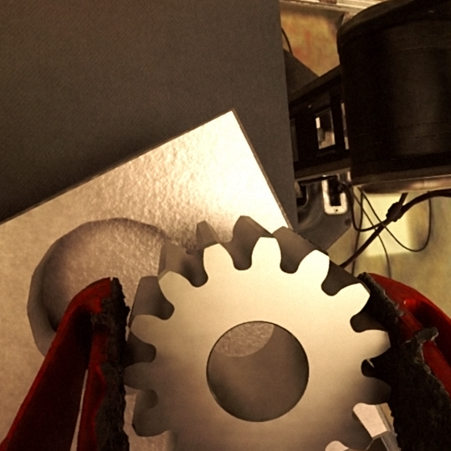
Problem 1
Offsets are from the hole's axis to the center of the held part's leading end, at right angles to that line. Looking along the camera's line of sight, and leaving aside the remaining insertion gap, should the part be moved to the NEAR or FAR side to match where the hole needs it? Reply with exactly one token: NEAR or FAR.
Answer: FAR
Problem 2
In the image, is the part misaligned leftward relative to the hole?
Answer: No
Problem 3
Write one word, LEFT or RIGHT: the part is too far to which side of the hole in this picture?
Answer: RIGHT
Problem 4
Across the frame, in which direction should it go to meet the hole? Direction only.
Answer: left
